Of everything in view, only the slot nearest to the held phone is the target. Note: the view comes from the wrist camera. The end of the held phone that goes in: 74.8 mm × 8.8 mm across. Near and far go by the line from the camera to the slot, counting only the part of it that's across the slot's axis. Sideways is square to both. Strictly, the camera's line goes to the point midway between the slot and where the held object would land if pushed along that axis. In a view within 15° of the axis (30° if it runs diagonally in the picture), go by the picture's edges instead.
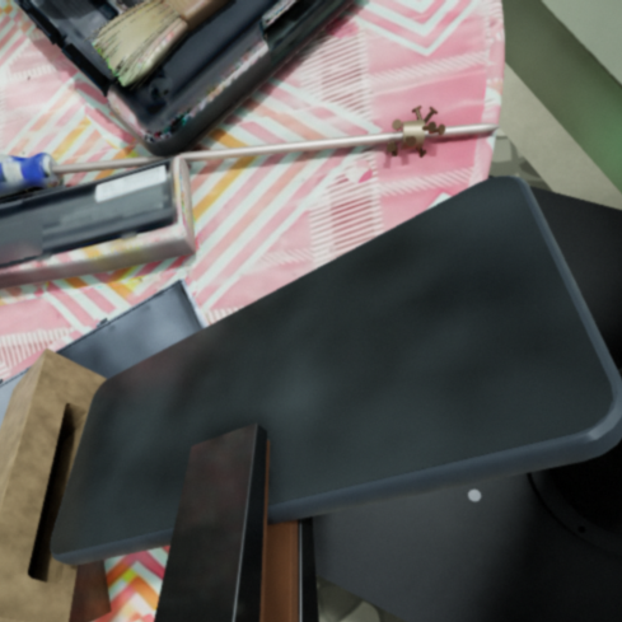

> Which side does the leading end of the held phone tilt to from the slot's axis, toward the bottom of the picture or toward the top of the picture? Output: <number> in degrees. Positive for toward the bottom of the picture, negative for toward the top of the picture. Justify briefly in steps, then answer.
Leading end at (80, 466)
50 mm back along its center line: (174, 430)
If it were straight, that would be at (158, 396)
The difference has a component of 35.5 px toward the bottom of the picture
At about 3.1 px/mm, that's 35.5 / 3.1 = 11.5 mm
Its back end leans asin(11.5 / 50) = 13° that way, so its leading end points toward the top of the picture
So: -13
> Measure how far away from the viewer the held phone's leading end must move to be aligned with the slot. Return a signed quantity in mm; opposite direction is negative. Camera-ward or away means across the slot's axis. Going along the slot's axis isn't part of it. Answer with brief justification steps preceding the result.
Leading end at (80, 466), slot at (63, 481)
Gap along the axis ≈ 9.2 mm
Pushed straight in, it lands at (68, 477)
Its miss has a component of 6.0 px away from the viewer
Scale that way ≈ 2.16 px/mm
Offset = 6.0 / 2.16 = 2.8 mm
So: -2.8
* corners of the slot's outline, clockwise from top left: (66, 400), (91, 412), (60, 585), (26, 577)
